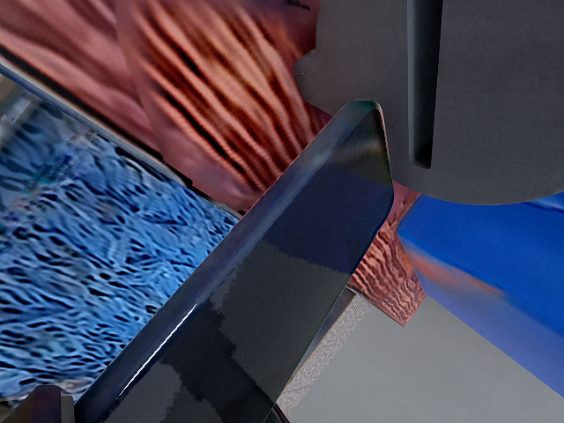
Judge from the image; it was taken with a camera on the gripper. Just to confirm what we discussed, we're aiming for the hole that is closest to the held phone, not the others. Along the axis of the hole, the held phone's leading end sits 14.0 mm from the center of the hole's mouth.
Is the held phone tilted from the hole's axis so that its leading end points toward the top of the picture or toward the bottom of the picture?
Up

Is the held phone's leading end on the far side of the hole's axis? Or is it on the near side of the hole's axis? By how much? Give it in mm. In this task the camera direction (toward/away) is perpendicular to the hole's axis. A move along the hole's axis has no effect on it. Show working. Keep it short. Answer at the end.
Leading end at (381, 156), hole at (421, 96)
Gap along the axis ≈ 14.0 mm
Pushed straight in, it lands at (402, 136)
Its miss has a component of 42.2 px to the far side
Scale that way ≈ 2.13 px/mm
Offset = 42.2 / 2.13 = 19.8 mm
=> Far side, 19.8 mm

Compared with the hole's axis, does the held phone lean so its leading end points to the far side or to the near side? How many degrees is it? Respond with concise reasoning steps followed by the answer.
If it were straight, the held phone would be seen about 54° from end-on
It's seen about 54° from end-on
Its rear end leans 54 - 54 = 0°
=> 0°

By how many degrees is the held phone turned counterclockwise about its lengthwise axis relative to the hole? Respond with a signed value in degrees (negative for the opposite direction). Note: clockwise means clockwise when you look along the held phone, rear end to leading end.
-1

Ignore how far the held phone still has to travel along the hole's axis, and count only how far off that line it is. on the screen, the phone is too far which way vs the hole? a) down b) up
a

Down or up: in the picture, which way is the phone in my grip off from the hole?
down

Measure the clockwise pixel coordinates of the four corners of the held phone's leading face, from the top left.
(359, 98), (383, 99), (396, 197), (380, 192)

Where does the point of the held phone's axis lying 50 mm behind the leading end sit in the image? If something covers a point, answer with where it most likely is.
(314, 252)

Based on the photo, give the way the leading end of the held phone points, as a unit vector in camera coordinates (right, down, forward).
[0.59, -0.77, 0.24]

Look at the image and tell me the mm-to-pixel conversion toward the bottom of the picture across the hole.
2.8

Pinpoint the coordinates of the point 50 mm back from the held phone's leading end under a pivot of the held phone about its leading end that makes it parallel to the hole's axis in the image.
(296, 237)
